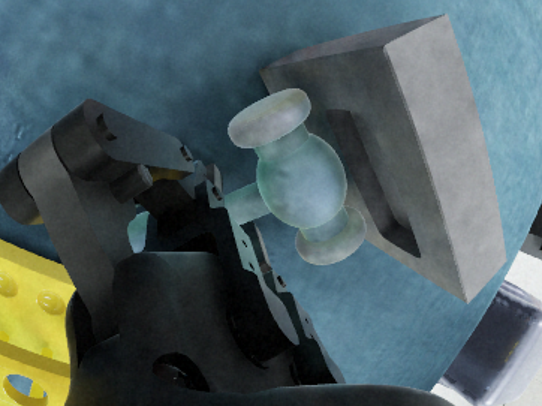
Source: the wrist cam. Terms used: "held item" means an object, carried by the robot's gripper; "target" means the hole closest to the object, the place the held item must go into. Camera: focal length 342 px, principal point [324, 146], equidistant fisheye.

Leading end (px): [342, 163]
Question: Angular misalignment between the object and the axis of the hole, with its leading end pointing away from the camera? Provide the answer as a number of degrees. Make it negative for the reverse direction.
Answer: -21
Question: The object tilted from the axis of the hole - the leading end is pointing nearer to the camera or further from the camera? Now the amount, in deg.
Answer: 21 degrees nearer
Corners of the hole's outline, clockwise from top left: [320, 107], [366, 112], [425, 263], [379, 236]
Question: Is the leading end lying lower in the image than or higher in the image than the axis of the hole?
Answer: Higher
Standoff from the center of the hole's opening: 6.6 mm
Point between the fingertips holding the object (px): [218, 214]
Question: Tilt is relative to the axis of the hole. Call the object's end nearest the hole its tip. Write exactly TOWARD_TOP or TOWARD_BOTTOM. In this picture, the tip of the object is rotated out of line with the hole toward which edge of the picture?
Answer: TOWARD_BOTTOM
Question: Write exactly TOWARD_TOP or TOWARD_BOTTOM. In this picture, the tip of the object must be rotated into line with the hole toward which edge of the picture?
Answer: TOWARD_TOP
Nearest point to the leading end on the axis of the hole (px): [363, 196]
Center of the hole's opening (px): [375, 187]
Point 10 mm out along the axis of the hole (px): [357, 201]
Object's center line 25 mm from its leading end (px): [288, 186]
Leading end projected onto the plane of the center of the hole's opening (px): [354, 155]
